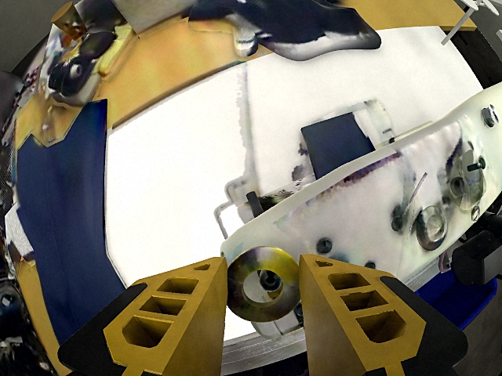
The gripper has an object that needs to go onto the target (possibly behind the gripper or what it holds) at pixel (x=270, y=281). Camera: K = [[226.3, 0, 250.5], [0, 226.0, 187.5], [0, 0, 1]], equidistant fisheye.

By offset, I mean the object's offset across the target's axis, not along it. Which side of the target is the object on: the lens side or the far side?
the lens side
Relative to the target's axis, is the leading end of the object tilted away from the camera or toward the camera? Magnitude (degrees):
toward, 5 degrees
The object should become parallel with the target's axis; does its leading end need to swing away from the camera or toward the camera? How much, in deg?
away, 5 degrees
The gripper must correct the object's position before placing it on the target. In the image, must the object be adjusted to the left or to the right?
To the right
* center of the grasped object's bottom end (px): (262, 284)
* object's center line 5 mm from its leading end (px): (261, 288)
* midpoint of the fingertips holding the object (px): (263, 265)
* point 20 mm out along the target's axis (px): (271, 294)
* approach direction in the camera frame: [0.07, 0.14, 0.99]
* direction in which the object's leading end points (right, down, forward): [0.05, 0.06, 1.00]
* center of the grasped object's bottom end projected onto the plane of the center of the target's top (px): (262, 278)
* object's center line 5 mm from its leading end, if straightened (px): (261, 287)
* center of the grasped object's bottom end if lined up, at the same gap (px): (271, 288)
